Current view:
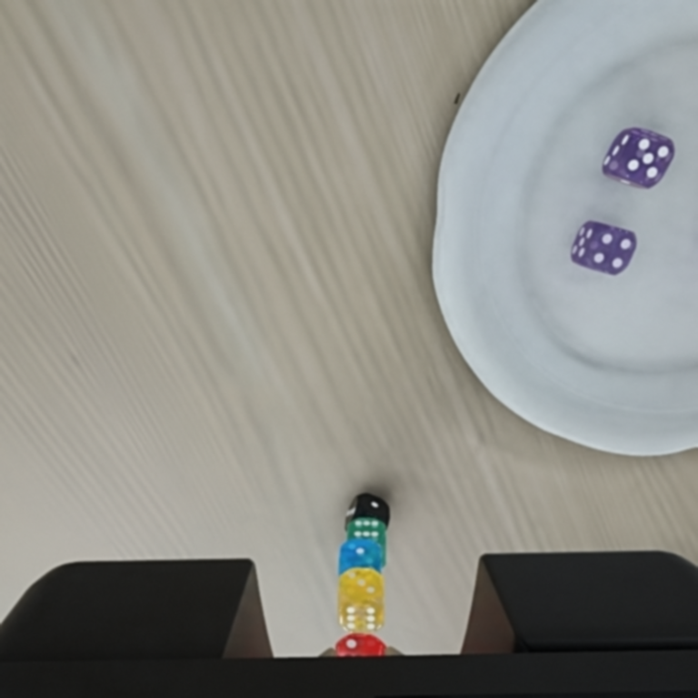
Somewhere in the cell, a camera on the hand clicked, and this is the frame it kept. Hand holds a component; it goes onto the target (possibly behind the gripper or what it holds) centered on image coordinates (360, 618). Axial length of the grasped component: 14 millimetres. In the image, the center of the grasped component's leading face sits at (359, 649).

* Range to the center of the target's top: 17.6 cm
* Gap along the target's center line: 10 mm
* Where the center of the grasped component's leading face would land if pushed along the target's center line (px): (360, 620)
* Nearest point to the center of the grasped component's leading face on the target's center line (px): (360, 647)
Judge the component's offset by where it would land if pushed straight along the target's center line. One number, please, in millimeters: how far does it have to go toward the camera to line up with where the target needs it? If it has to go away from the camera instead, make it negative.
+1 mm
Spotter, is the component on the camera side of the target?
No
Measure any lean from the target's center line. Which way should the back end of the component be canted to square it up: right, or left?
It should be canted left.
